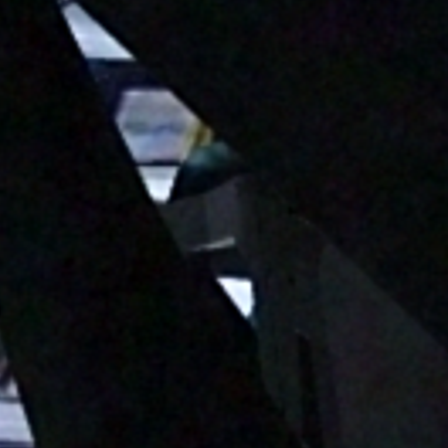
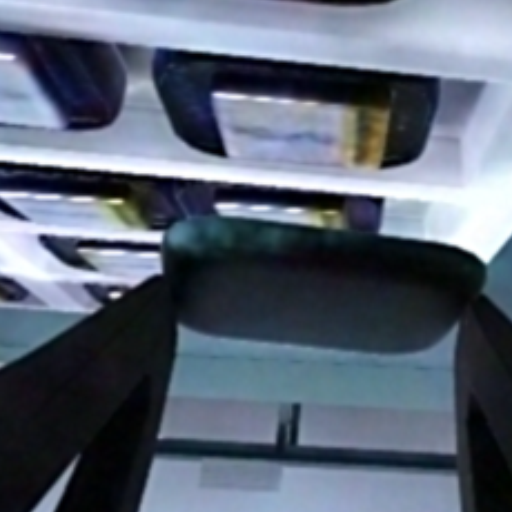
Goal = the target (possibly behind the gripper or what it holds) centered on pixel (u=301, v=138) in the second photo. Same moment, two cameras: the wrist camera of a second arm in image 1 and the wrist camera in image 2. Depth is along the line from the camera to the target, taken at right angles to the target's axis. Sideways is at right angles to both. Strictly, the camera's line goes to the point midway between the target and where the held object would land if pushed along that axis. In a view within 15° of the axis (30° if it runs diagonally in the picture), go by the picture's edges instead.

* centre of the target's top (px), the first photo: [164, 129]
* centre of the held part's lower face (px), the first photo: [251, 210]
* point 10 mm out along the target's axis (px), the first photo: [185, 164]
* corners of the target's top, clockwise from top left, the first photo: [124, 94], [230, 94], [203, 164], [99, 164]
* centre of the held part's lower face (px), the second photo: [319, 287]
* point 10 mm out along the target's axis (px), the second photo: [295, 192]
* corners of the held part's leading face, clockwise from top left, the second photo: [158, 205], [509, 249], [433, 346], [164, 318]
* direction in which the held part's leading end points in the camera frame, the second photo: [0.03, -0.82, 0.57]
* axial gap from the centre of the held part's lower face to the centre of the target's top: 27.4 mm
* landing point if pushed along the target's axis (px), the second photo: [333, 123]
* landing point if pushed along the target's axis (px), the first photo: [191, 111]

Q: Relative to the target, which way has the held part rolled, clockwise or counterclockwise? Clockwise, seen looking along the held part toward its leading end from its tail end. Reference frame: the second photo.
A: clockwise

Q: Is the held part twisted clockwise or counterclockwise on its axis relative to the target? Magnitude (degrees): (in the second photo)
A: clockwise, 8°

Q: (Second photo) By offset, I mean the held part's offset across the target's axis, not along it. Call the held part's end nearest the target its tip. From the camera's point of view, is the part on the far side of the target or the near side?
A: The near side

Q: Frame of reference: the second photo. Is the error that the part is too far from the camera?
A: No

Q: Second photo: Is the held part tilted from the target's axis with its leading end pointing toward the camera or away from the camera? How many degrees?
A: away, 10°

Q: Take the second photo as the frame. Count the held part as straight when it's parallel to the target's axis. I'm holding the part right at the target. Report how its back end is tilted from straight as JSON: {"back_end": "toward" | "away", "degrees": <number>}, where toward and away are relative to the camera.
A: {"back_end": "toward", "degrees": 10}

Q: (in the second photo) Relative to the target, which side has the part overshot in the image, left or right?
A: Right

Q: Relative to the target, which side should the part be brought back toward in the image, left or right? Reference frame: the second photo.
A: Left

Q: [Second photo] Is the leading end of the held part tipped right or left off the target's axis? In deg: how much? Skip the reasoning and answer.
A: 0°

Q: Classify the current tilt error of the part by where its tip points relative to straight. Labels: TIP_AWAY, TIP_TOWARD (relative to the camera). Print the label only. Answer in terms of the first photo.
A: TIP_AWAY
